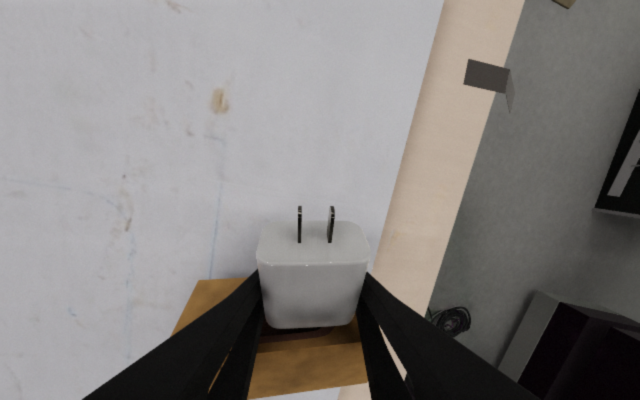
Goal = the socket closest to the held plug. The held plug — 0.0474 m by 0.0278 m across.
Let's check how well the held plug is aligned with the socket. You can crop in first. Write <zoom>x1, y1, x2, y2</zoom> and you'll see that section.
<zoom>180, 150, 430, 400</zoom>
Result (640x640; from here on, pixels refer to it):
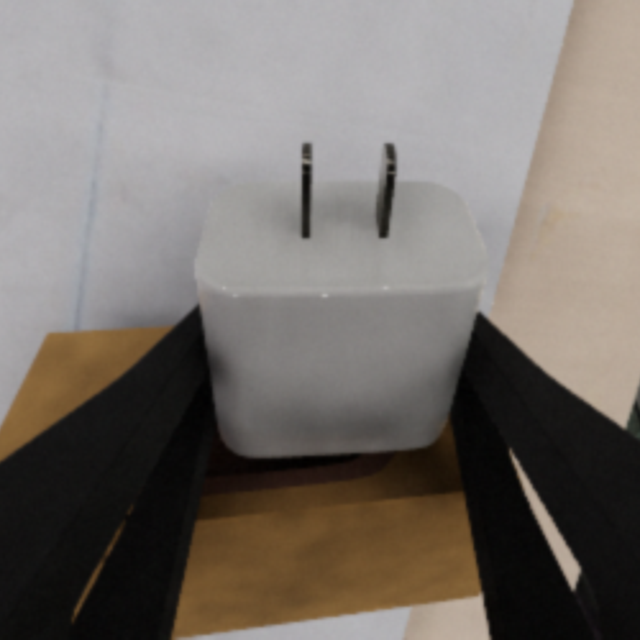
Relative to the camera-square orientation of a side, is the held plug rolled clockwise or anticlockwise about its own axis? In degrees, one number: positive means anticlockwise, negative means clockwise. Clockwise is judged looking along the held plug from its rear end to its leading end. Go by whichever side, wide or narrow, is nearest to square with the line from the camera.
6
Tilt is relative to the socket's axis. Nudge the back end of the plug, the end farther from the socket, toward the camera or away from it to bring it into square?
Away from it
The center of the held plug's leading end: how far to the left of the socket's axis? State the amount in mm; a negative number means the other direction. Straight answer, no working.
-16.1
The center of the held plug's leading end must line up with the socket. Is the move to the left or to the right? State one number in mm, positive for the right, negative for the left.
-16.1
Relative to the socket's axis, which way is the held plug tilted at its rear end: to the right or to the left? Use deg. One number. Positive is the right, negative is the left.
0
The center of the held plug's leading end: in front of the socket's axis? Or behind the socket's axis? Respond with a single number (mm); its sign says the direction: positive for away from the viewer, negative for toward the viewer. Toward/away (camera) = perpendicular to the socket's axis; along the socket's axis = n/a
-1.6
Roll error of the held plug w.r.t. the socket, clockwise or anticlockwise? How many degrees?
clockwise, 2°
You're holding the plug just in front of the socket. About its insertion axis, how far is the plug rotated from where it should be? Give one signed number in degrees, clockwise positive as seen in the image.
+2°
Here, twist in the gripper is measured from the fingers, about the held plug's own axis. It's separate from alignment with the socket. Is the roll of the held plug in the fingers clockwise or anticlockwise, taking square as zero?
anticlockwise
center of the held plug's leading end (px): (333, 391)
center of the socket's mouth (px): (260, 400)
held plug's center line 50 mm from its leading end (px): (344, 219)
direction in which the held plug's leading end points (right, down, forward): [-0.06, 0.86, 0.51]
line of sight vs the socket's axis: 33°
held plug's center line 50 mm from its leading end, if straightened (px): (345, 211)
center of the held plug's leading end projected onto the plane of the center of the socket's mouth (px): (332, 403)
